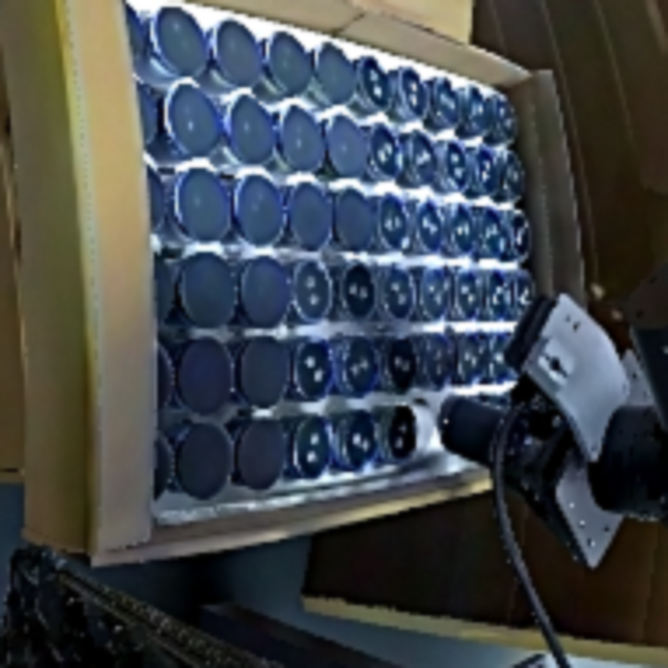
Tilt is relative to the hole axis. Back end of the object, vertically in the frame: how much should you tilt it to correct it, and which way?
13°, up

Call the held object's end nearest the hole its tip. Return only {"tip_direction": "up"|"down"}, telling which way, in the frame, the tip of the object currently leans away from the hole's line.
{"tip_direction": "up"}
